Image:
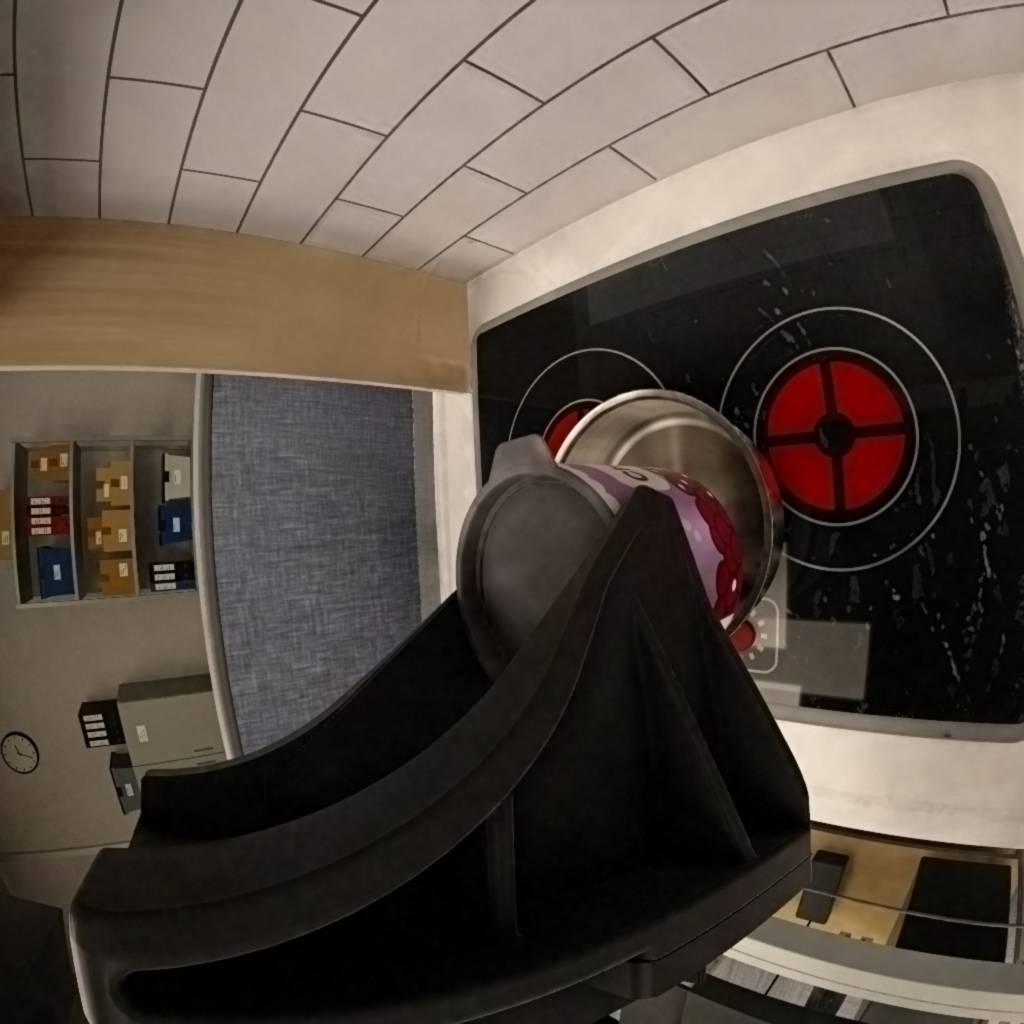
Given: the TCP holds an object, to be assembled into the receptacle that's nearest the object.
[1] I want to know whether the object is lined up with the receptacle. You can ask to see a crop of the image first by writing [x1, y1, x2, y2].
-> [290, 290, 870, 870]
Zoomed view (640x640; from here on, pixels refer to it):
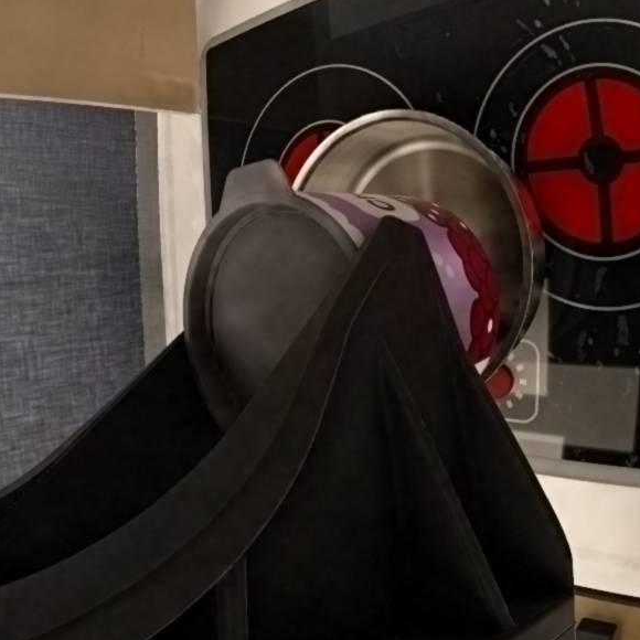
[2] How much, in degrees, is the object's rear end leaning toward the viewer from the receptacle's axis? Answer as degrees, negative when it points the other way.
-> 0
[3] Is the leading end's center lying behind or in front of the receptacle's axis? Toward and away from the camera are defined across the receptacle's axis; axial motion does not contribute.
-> in front
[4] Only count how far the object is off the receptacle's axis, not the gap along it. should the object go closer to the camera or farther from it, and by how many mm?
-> farther from the camera, 9.6 mm
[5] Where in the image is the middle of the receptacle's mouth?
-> (386, 263)
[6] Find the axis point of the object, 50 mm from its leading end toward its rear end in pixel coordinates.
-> (279, 331)
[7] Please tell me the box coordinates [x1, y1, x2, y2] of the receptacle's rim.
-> [281, 116, 524, 407]
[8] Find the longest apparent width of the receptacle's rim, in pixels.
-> 293 px
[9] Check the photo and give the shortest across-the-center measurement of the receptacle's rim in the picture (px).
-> 240 px
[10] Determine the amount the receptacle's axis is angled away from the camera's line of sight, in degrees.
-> 34°
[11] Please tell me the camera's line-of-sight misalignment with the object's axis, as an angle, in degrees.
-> 34°
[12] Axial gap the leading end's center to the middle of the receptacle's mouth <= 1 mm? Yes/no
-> no
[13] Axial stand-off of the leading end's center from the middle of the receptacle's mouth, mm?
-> 9.9 mm
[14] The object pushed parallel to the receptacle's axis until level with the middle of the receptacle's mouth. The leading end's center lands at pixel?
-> (418, 301)
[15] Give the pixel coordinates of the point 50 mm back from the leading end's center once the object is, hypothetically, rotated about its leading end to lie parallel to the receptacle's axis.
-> (280, 330)
